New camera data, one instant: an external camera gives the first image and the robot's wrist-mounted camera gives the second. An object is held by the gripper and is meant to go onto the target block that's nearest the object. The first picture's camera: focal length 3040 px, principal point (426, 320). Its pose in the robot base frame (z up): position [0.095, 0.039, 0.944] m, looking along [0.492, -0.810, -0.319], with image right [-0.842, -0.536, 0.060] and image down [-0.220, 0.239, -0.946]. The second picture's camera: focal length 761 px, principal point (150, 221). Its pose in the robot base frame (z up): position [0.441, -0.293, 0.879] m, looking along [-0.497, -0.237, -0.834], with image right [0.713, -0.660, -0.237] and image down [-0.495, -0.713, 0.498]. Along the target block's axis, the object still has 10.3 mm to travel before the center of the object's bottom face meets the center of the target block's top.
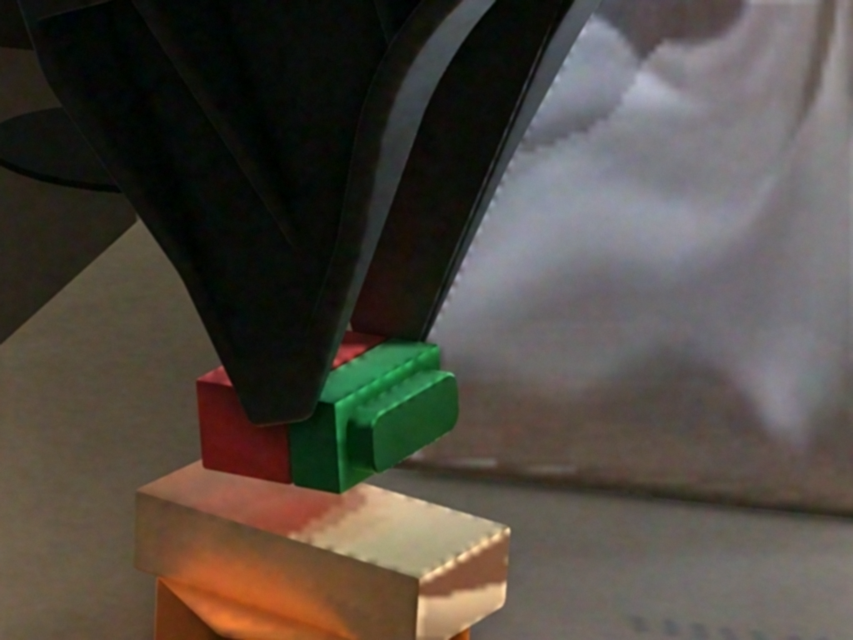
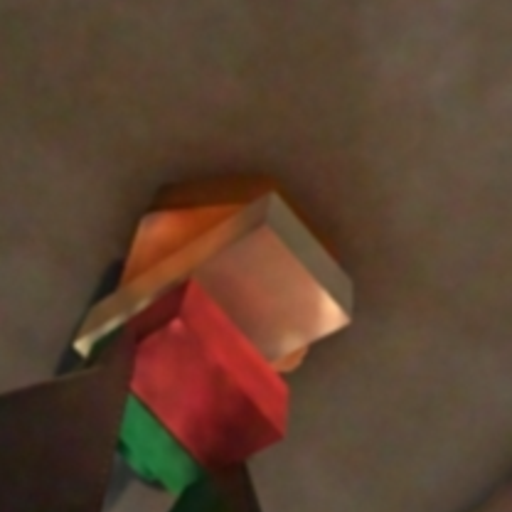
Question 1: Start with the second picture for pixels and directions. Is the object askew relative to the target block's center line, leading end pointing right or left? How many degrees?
left, 1 deg
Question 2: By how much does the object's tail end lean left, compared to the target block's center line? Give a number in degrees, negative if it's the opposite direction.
-1
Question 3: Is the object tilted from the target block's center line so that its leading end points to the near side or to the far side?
far side
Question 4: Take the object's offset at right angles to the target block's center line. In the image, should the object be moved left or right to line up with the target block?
Right
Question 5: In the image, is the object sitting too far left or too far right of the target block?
Left
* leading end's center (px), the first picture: (324, 451)
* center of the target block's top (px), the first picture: (321, 506)
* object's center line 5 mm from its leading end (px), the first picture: (322, 423)
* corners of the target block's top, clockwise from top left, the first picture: (131, 488), (232, 441), (514, 524), (420, 578)
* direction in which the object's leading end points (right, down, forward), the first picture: [0.05, 0.95, 0.32]
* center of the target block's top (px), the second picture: (202, 334)
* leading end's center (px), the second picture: (189, 364)
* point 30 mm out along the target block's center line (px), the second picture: (173, 435)
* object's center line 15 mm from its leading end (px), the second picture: (176, 409)
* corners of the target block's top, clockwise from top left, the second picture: (69, 344), (265, 221), (354, 323), (151, 426)
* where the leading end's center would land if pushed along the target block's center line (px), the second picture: (198, 333)
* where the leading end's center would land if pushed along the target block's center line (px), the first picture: (321, 508)
